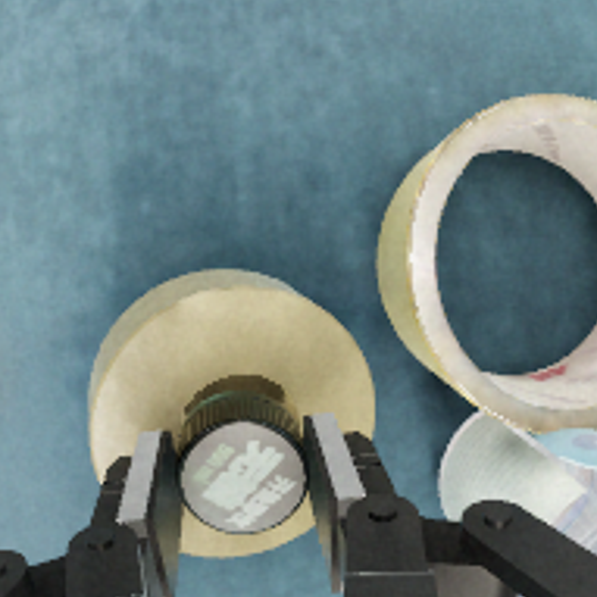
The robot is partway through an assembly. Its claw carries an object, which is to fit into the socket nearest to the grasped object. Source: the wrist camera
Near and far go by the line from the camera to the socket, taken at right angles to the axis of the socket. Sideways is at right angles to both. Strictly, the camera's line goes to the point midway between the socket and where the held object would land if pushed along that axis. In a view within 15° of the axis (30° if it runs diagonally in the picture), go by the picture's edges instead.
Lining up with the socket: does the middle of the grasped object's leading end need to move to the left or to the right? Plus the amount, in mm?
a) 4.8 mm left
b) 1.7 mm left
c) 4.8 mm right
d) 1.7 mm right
d
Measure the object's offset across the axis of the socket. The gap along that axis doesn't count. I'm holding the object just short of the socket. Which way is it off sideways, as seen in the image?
Left.
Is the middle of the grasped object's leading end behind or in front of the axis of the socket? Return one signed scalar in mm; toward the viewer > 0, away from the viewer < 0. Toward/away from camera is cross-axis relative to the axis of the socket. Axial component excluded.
1.1
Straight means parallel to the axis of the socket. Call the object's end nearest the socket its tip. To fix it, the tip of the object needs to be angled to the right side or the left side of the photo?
It needs to be angled to the left side.
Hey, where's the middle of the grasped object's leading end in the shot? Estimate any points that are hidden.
(240, 448)
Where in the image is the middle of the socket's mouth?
(239, 434)
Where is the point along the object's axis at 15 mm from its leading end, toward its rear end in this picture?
(241, 478)
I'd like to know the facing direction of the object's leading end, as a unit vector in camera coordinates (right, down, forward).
[-0.08, -0.41, 0.91]
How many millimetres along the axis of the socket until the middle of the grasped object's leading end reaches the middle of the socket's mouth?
8.8 mm
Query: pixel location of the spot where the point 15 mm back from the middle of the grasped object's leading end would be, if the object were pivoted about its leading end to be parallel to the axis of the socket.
(255, 475)
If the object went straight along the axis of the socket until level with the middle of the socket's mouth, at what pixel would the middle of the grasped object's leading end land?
(232, 434)
